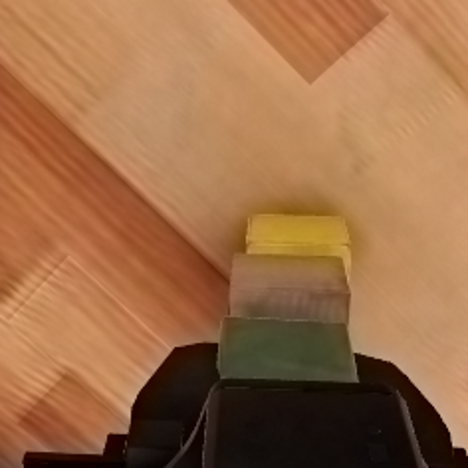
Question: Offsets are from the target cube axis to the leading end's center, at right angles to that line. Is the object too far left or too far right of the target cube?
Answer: left
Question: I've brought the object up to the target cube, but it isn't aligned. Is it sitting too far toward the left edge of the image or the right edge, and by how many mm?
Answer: The left edge, 1.9 mm
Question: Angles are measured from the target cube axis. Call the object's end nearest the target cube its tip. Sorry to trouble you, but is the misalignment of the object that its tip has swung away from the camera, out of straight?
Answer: No
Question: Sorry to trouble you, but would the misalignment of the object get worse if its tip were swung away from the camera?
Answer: No
